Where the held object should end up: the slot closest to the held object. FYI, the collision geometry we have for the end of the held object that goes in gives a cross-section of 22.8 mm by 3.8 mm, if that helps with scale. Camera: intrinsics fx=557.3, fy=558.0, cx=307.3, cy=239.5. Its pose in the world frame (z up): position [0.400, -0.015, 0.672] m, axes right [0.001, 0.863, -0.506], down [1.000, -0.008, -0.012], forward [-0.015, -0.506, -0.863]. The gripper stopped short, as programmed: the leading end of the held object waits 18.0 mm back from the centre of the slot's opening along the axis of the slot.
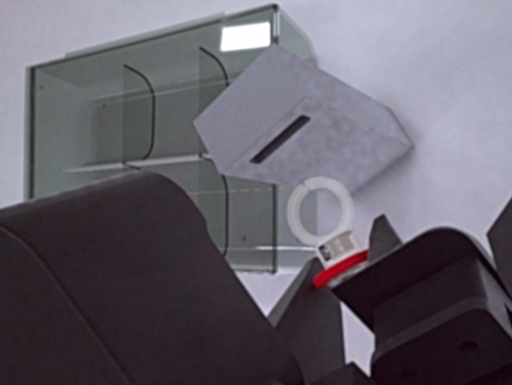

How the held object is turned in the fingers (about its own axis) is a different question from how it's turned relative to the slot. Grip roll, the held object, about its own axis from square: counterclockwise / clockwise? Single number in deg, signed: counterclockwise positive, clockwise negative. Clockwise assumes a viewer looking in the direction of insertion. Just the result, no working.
-5
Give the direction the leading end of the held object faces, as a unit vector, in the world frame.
[-0.86, -0.50, 0.07]
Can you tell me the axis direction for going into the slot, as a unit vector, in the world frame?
[-0.84, -0.54, 0.00]
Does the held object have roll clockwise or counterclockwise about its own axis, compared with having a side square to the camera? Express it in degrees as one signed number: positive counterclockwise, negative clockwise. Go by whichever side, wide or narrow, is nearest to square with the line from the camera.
18
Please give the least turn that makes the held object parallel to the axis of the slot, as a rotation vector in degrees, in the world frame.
[2, -3, 3]
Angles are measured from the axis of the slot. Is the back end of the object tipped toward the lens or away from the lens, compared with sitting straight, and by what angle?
Away from the lens, 5°
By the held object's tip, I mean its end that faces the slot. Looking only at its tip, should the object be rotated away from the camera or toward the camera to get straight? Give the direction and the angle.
Away from the camera, 5°
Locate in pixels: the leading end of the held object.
[303, 182]
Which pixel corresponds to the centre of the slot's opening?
[279, 140]
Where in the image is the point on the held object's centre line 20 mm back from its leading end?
[332, 234]
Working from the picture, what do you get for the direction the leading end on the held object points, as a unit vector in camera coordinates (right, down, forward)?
[-0.47, -0.86, 0.20]
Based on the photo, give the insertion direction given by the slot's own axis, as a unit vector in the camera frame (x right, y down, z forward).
[-0.47, -0.84, 0.28]
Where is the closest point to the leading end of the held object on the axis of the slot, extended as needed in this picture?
[303, 183]
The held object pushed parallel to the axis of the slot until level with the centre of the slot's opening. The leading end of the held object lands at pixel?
[279, 140]
